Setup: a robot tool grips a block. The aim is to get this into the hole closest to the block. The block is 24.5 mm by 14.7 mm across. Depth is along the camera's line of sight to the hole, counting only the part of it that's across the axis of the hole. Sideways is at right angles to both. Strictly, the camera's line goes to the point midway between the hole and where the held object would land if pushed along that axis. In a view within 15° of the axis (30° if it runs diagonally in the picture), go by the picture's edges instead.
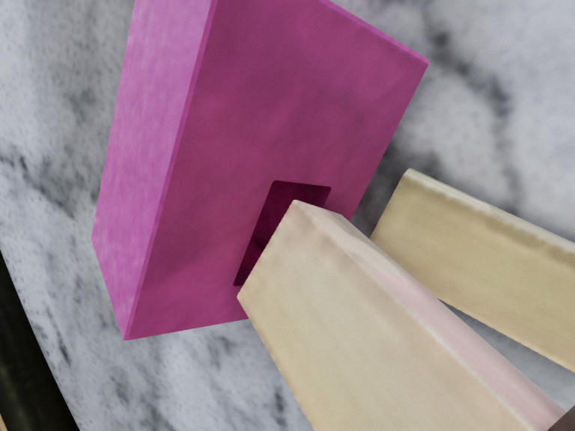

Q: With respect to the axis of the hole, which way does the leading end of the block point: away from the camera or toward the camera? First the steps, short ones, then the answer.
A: Leading end at [289, 254]
30 mm back along its center line: [385, 370]
If it were straight, that would be at [391, 367]
The difference has a component of 2.6 px toward the camera
At about 1.9 px/mm, that's 2.6 / 1.9 = 1.4 mm
Its tail end leans asin(1.4 / 30) = 3° that way, so its leading end points away from the camera
Answer: Away
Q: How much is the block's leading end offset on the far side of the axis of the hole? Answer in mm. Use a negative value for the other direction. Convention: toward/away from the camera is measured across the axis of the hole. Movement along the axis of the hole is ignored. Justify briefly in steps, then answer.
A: Leading end at [289, 254], hole at [282, 236]
Gap along the axis ≈ 4.7 mm
Pushed straight in, it lands at [277, 242]
Its miss has a component of 0.7 px away from the camera
Scale that way ≈ 2.91 px/mm
Offset = 0.7 / 2.91 = 0.2 mm
Answer: 0.2
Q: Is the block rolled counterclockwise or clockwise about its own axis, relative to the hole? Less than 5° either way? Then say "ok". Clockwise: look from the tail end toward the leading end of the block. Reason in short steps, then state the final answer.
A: Across its leading end, its midline runs from [261, 298] to [318, 206]
Matched to the hole, that would run from [269, 298] to [311, 204]
So it's rolled about 10° clockwise
Answer: Clockwise
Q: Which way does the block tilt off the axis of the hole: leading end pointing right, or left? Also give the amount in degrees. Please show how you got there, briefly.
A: Leading end at [289, 254]
30 mm back along its center line: [385, 370]
If it were straight, that would be at [391, 367]
The difference has a component of 6.5 px left
At about 6.45 px/mm, that's 6.5 / 6.45 = 1.0 mm
Its tail end leans asin(1.0 / 30) = 2° that way, so its leading end points right
Answer: Right, 2°
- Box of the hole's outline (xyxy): [232, 179, 332, 286]
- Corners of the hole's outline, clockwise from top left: [273, 179], [332, 187], [289, 280], [232, 286]
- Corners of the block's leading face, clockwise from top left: [292, 197], [341, 213], [286, 300], [234, 296]
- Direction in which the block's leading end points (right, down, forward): [-0.49, -0.52, 0.70]
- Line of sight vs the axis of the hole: 50°
